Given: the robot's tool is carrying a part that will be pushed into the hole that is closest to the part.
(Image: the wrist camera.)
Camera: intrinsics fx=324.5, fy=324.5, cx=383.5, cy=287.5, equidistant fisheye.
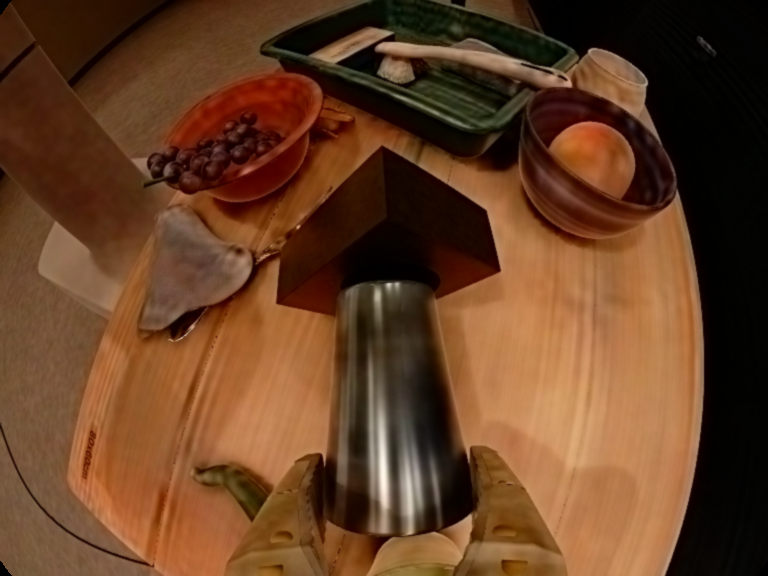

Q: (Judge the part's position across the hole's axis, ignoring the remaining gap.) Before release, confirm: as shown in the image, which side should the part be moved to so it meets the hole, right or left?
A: Right
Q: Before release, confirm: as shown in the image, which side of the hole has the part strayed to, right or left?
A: Left
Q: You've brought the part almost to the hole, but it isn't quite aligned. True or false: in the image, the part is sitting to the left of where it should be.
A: True
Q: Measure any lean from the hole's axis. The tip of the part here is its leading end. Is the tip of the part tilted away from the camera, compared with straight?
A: No
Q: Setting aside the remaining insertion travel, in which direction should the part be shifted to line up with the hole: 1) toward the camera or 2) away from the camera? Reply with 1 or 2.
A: 2
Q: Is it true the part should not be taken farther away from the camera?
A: No
